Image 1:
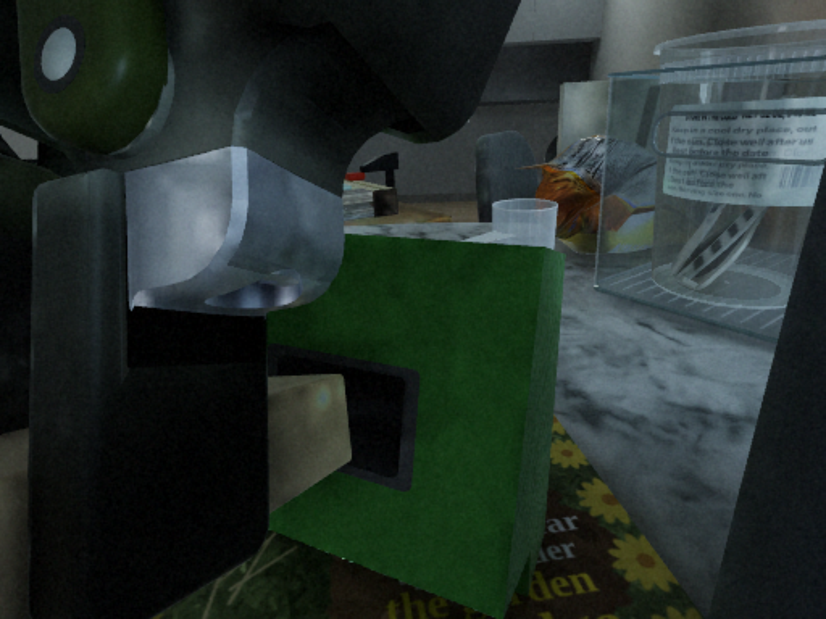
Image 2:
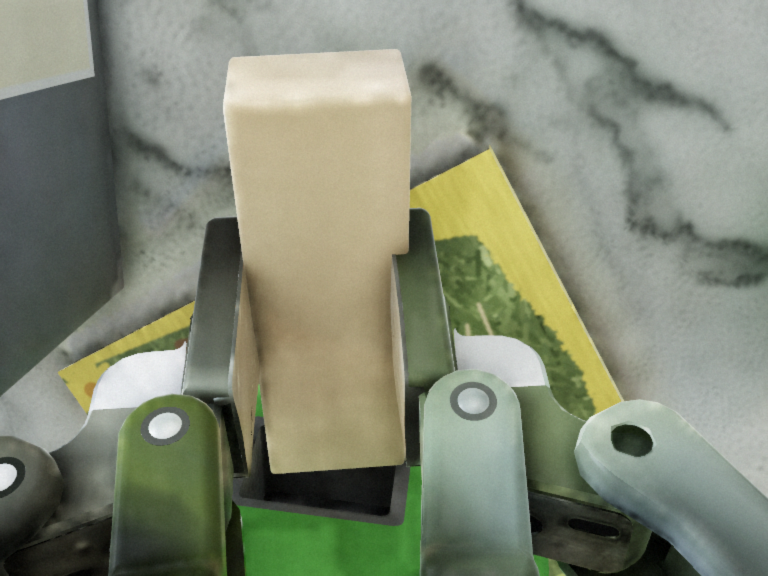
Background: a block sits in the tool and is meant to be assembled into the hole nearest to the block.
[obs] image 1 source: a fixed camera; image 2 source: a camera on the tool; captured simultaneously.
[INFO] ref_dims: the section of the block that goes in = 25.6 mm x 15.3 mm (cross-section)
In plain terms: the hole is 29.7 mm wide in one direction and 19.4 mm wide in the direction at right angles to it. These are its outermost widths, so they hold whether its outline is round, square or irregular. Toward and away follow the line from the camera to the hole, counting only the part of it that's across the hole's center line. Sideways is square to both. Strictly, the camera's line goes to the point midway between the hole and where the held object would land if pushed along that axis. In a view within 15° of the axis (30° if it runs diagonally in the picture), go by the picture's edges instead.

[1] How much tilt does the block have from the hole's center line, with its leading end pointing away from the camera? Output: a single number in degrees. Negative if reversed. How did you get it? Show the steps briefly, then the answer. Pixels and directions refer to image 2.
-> If it were straight, the block would be seen about 42° from end-on
It's seen about 41° from end-on
Its rear end leans 42 - 41 = 1° closer to the camera, so its leading end points farther from the camera
Answer: 1
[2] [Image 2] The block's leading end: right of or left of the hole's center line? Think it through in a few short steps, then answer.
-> Leading end at (336, 440), hole at (321, 467)
Gap along the axis ≈ 10.0 mm
Pushed straight in, it lands at (336, 474)
Its miss has a component of 14.7 px right
Scale that way ≈ 5.02 px/mm
Offset = 14.7 / 5.02 = 2.9 mm
Answer: right
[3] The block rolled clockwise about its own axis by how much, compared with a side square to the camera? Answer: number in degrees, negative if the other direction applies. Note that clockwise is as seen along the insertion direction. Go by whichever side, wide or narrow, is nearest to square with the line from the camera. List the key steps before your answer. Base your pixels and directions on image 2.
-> Across its leading end, its midline runs from (271, 444) to (401, 435)
Square to the camera, that would run from (271, 447) to (401, 433)
So it's rolled about 2° clockwise
Answer: 2
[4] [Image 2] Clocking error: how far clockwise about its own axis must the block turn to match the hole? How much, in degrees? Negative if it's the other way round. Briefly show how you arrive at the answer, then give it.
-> Across its leading end, its midline runs from (271, 444) to (401, 435)
Matched to the hole, that would run from (273, 434) to (401, 445)
So it's rolled about 12° counterclockwise
Answer: 12
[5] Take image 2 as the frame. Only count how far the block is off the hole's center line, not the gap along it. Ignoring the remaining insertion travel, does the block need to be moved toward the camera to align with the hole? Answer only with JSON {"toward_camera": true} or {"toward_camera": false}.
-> {"toward_camera": false}
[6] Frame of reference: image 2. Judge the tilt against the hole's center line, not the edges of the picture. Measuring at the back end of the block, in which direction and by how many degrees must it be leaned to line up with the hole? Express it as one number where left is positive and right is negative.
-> -4°
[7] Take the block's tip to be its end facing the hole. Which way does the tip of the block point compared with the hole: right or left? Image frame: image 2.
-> Right
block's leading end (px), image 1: (289, 416)
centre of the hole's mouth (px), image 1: (334, 413)
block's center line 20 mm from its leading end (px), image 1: (205, 450)
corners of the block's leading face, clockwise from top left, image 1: (230, 377), (346, 372), (353, 460), (237, 456)
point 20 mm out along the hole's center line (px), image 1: (264, 444)
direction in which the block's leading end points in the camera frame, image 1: [0.36, -0.03, 0.93]
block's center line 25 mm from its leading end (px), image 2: (327, 344)
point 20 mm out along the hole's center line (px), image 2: (320, 396)
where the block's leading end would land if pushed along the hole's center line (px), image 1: (321, 404)
